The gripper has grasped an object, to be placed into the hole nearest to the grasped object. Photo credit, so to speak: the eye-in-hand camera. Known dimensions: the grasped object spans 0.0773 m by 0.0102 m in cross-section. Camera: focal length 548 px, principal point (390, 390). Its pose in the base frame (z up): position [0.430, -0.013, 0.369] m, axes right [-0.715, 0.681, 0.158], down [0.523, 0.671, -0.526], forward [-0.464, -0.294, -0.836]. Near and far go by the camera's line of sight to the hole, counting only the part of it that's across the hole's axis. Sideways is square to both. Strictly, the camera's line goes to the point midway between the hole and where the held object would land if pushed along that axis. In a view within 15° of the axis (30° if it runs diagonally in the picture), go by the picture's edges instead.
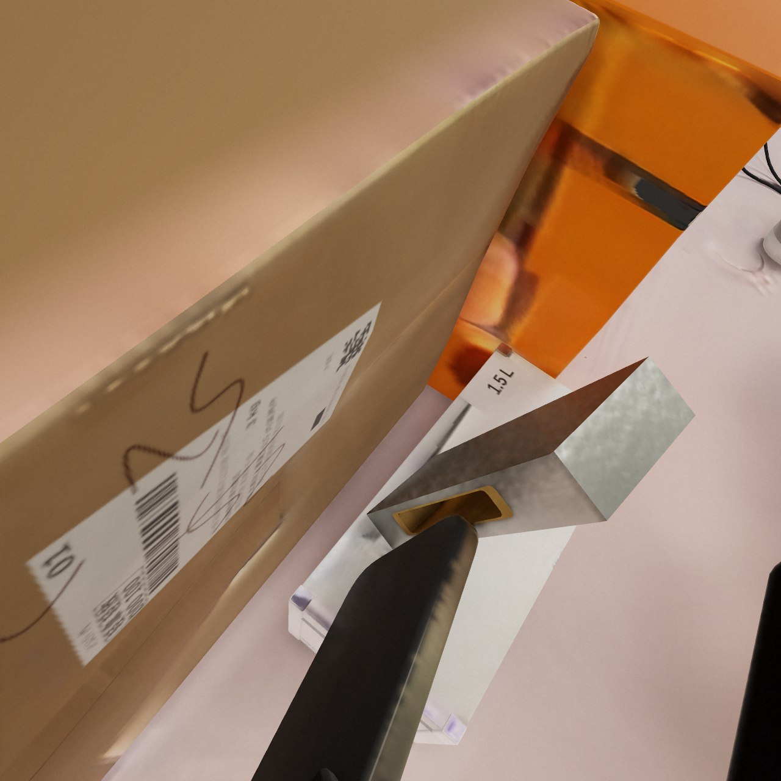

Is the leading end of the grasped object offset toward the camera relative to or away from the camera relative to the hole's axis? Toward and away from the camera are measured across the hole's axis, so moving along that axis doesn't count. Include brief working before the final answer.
Leading end at (417, 545), hole at (441, 515)
Gap along the axis ≈ 10.7 mm
Pushed straight in, it lands at (435, 528)
Its miss has a component of 14.1 px away from the camera
Scale that way ≈ 0.98 px/mm
Offset = 14.1 / 0.98 = 14.4 mm
So: away
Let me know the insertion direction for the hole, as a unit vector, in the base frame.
[-1.00, 0.00, 0.00]
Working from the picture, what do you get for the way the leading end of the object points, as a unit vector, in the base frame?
[-0.90, -0.34, -0.27]
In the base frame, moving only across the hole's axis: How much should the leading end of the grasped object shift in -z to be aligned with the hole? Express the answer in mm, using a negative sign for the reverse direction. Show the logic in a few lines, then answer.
Move down in the image ≈ -2.1 mm, along [0.00, 1.00, -0.08]
Move away from the camera ≈ -14.4 mm, along [0.00, -0.08, -1.00]
z: -2.1 × -0.08 + -14.4 × -1.0 = 14.6 mm
So: -14.6
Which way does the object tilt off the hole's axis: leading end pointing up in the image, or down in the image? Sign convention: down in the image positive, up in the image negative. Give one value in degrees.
-18
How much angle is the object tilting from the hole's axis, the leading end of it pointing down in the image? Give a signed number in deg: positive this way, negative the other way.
-18
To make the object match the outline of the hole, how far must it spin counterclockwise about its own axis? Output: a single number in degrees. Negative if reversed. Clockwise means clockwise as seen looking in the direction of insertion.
-1
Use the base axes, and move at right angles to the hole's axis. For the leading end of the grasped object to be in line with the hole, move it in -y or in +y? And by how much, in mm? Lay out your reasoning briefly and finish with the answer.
Move down in the image ≈ -2.1 mm, along [0.00, 1.00, -0.08]
Move away from the camera ≈ -14.4 mm, along [0.00, -0.08, -1.00]
y: -2.1 × 1.0 + -14.4 × -0.08 = -0.9 mm
So: -y, 0.9 mm
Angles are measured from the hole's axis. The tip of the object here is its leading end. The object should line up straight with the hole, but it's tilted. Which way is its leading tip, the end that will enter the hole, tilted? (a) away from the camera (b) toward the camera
a
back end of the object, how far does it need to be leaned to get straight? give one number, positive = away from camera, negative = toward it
+18°
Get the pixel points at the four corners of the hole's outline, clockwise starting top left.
(396, 514), (483, 489), (504, 516), (411, 533)
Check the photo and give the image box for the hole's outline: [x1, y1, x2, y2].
[396, 489, 504, 533]
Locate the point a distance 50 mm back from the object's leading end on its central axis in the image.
(366, 660)
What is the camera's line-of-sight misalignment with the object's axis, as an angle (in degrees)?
55 degrees
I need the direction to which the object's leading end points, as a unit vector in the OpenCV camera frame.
[0.37, -0.56, 0.74]
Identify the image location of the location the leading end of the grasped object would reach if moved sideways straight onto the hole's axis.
(422, 532)
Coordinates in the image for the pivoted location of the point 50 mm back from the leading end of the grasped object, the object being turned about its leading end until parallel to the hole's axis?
(320, 636)
